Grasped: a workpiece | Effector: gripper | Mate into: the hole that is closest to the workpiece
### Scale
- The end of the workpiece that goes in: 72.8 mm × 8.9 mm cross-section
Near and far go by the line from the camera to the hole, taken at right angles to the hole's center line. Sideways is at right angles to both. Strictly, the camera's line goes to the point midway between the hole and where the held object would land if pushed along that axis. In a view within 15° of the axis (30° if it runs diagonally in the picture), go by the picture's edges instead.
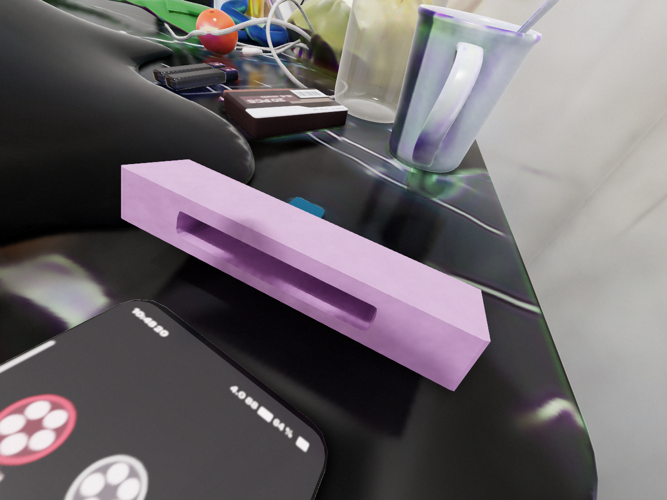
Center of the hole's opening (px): (267, 268)
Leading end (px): (234, 368)
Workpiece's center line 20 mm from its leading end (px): (183, 423)
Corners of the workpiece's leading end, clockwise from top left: (157, 295), (327, 429), (314, 442), (152, 313)
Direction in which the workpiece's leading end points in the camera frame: [0.34, -0.33, 0.88]
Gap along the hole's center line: 1.8 cm
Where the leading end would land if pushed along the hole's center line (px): (266, 334)
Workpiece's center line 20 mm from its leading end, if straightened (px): (183, 423)

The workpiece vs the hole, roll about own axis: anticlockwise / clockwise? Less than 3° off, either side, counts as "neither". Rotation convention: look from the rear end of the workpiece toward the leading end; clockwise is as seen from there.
Clockwise

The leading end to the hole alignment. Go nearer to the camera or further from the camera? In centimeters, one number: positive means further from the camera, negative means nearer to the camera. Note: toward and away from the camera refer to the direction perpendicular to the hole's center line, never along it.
-2.0

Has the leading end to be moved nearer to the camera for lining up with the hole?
Yes
